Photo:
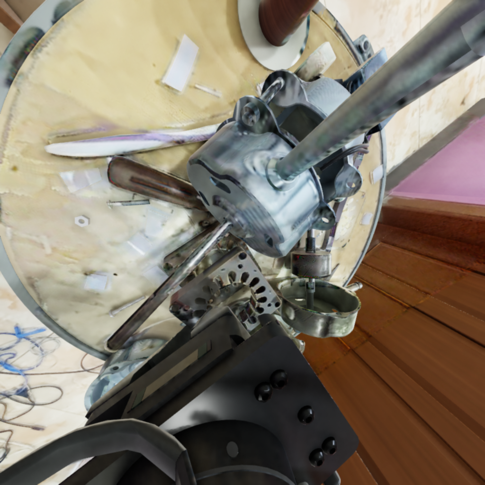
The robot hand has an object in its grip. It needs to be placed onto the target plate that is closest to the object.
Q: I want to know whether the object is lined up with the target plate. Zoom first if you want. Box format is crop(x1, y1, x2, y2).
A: crop(90, 170, 310, 390)
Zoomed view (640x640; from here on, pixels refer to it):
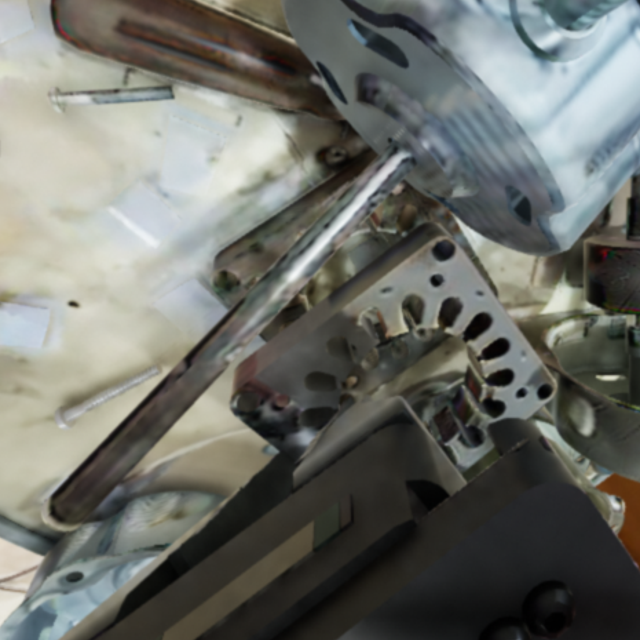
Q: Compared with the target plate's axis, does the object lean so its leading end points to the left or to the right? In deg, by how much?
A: 0 deg
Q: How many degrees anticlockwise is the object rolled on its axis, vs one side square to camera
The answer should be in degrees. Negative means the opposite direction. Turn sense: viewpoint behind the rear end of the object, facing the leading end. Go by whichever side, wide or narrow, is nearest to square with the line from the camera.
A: 16
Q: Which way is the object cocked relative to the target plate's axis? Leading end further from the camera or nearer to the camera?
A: Further
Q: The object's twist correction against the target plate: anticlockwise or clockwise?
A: The twist correction is clockwise.
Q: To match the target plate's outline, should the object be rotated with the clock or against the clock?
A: with
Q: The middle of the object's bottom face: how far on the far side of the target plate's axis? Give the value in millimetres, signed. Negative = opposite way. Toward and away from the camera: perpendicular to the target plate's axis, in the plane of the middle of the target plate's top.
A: 19.2
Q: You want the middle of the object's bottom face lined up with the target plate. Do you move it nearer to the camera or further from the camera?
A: Nearer
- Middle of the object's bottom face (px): (403, 371)
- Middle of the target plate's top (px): (372, 290)
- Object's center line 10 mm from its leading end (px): (411, 391)
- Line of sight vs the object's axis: 38 deg
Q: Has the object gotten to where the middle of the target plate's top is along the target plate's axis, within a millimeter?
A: No
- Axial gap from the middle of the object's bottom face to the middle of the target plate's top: 21.2 mm
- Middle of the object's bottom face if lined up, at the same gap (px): (387, 325)
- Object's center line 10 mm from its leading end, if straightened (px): (412, 393)
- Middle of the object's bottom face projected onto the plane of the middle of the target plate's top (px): (387, 334)
